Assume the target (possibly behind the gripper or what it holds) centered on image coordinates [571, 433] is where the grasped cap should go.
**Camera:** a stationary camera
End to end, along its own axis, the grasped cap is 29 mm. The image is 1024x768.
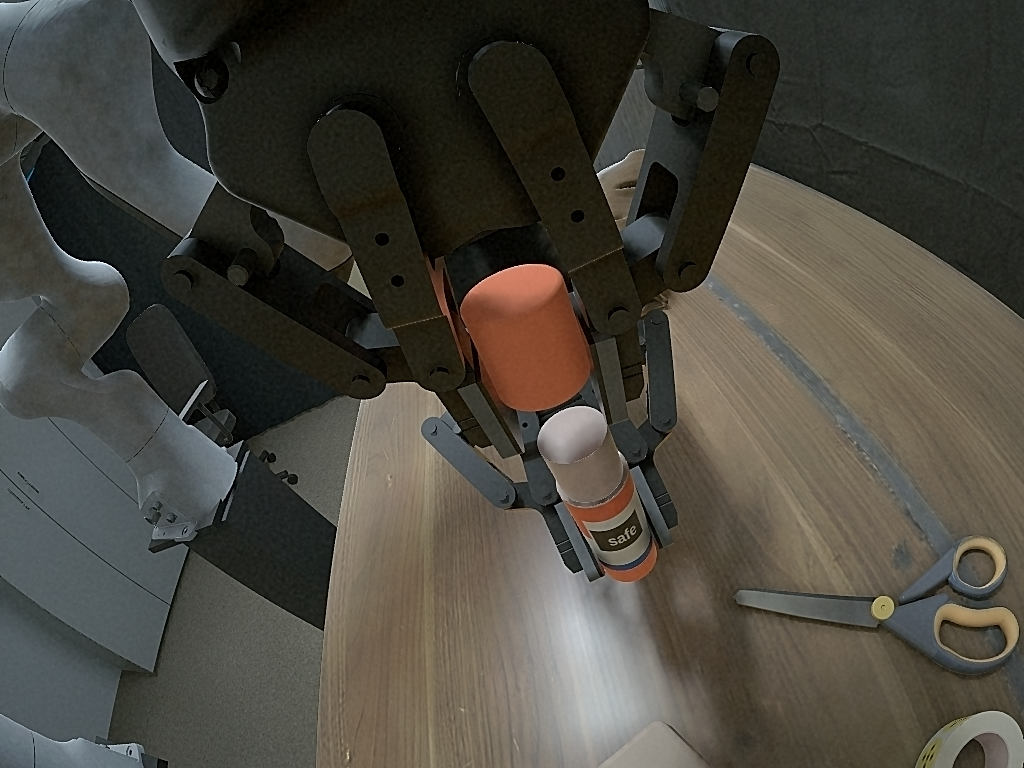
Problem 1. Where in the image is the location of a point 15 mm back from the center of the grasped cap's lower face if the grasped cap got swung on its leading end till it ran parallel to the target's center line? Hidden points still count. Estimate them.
(522, 335)
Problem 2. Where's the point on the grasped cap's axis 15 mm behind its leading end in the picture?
(526, 333)
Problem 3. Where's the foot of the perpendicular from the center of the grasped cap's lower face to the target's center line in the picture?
(541, 371)
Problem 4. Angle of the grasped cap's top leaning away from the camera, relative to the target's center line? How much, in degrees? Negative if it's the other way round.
-1
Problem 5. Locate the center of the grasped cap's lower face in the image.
(542, 376)
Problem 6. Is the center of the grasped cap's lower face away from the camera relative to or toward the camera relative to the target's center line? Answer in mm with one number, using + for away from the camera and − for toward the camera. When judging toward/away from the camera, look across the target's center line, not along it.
-2.2
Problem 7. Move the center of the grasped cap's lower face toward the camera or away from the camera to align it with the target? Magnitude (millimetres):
2.2 mm away
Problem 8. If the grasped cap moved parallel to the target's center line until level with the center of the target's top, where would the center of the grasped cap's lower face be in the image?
(572, 438)
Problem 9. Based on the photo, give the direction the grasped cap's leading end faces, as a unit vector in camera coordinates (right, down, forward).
[0.32, 0.72, 0.62]
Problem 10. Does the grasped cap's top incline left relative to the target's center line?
no
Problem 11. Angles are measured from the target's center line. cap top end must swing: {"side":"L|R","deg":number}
{"side":"L","deg":4}
